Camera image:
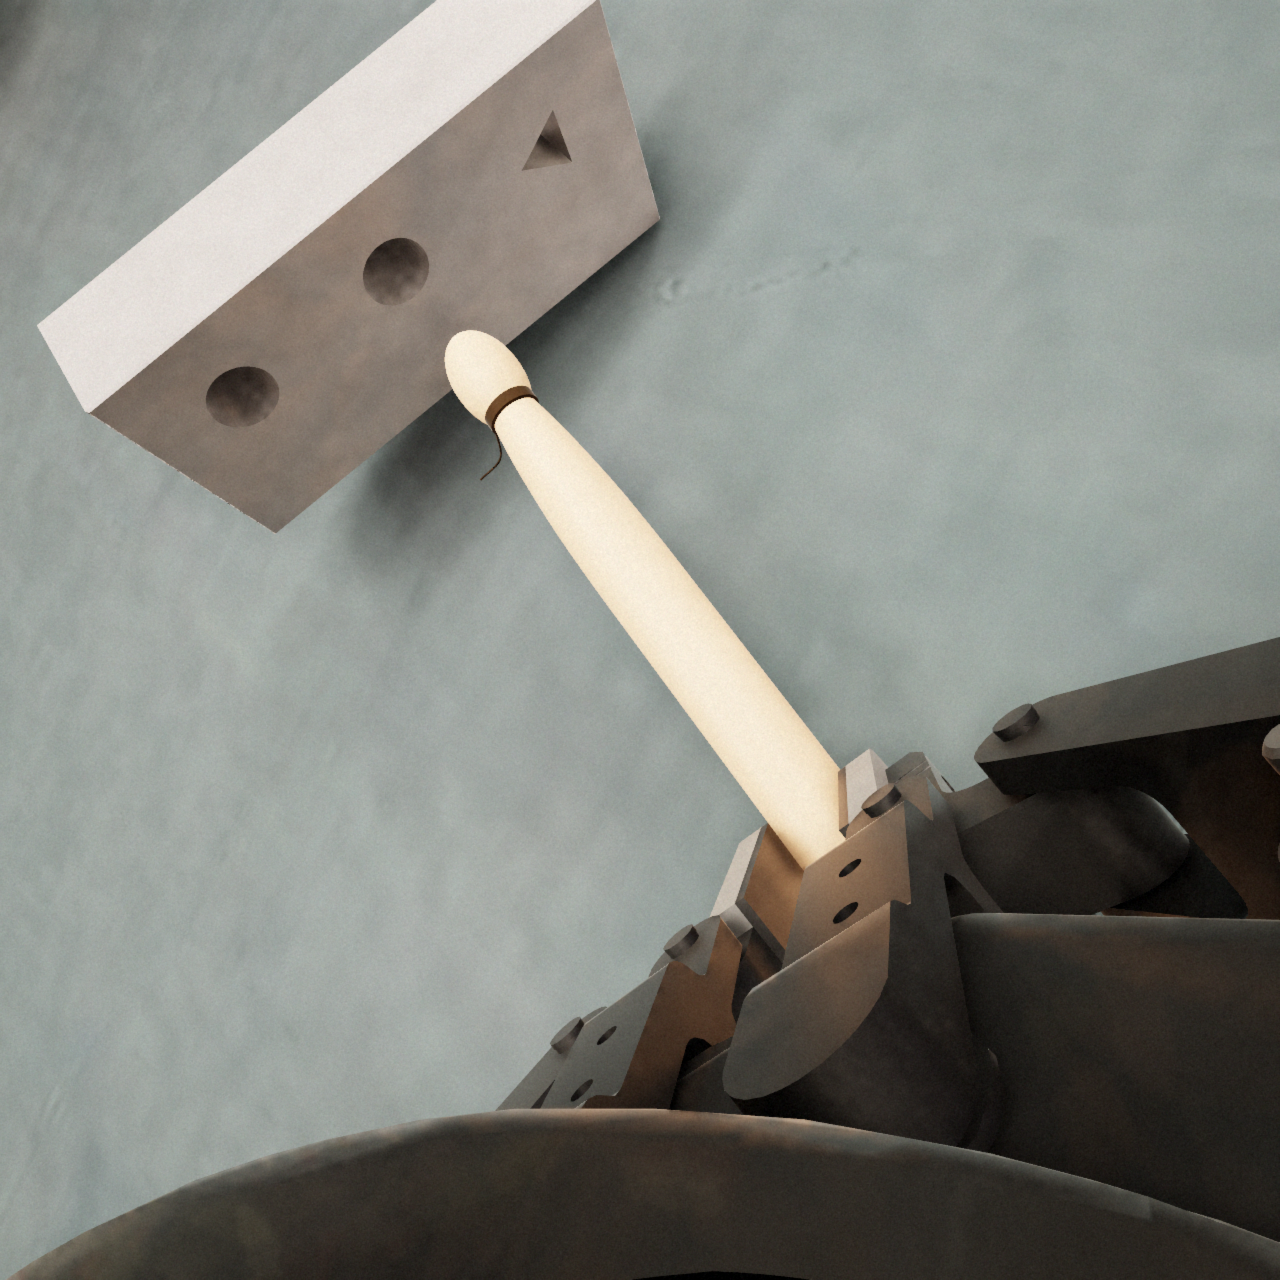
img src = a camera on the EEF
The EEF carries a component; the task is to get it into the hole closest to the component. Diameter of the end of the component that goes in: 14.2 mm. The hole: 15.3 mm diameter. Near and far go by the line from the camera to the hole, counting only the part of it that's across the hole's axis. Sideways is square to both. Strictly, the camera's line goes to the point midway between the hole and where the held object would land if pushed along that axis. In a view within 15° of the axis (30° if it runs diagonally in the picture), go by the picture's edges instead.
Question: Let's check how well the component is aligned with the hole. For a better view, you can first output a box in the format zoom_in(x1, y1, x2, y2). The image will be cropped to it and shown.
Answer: zoom_in(290, 180, 640, 530)
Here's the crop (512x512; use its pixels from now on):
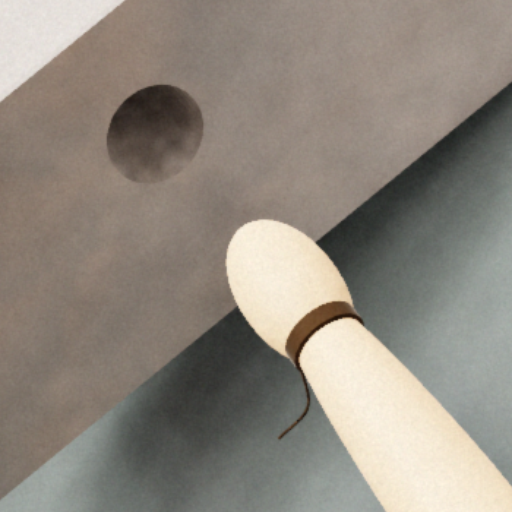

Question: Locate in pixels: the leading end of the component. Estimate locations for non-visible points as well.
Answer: [245, 233]

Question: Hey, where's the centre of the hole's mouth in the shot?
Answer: [156, 135]

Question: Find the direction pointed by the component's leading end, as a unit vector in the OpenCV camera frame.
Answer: [-0.58, -0.78, 0.22]

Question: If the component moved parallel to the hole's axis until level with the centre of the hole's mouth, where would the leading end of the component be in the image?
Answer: [165, 142]

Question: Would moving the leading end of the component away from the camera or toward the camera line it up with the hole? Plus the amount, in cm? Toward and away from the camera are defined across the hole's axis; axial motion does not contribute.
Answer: Toward, 0.20 cm

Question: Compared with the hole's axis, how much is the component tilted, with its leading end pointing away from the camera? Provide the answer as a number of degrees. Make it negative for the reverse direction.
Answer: -9

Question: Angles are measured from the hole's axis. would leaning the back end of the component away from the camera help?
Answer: no
